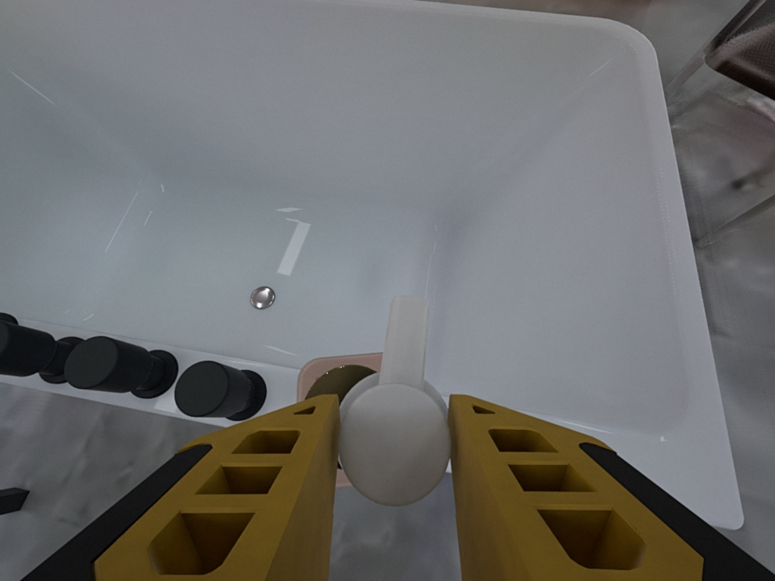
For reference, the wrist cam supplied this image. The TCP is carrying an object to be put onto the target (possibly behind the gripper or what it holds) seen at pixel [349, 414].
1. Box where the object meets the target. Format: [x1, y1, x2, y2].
[200, 241, 540, 581]
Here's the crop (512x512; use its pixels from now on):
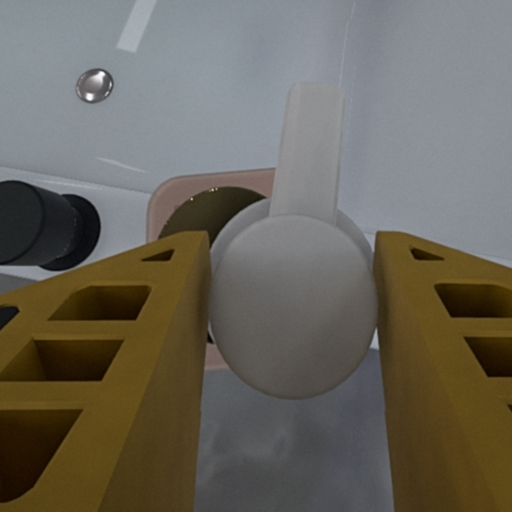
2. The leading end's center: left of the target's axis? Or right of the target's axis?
Right
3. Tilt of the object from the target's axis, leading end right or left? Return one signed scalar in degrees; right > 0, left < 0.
0.0
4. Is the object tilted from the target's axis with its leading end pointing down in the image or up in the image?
Up
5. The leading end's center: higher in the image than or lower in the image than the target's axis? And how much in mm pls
Lower, 6 mm
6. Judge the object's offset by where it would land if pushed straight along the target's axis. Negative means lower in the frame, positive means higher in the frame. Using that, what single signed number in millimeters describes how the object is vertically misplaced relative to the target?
-6 mm
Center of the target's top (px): [225, 261]
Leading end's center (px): [291, 286]
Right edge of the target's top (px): [300, 261]
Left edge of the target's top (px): [150, 261]
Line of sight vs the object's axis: 3.4°
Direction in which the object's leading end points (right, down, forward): [0.01, 0.34, 0.94]
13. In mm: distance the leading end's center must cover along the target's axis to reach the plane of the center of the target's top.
Hard to tell from nearly end-on: roughly 16 to 32 mm. A look from the side would settle it.
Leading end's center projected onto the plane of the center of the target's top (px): [290, 284]
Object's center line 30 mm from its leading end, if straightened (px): [292, 291]
